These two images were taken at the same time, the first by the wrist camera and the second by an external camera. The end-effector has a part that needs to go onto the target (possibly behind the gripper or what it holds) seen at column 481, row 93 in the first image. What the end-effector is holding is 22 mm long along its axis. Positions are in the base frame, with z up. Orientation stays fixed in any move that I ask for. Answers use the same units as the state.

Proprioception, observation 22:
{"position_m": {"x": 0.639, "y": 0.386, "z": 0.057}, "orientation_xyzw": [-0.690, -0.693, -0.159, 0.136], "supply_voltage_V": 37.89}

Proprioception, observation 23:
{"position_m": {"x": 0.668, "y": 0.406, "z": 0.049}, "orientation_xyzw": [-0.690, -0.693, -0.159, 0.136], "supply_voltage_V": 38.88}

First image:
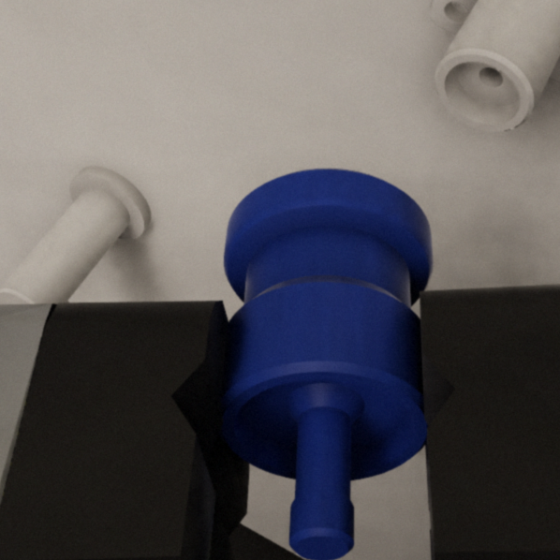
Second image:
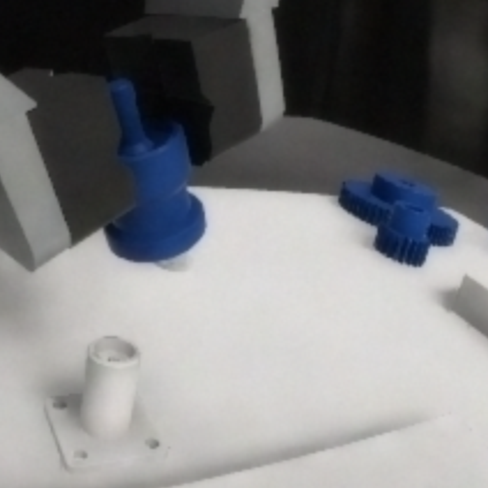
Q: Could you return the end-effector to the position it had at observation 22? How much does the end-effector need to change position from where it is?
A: {"x": -0.029, "y": -0.020, "z": 0.008}
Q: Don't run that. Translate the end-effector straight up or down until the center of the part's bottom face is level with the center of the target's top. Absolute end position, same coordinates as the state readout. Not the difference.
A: {"x": 0.668, "y": 0.406, "z": 0.031}
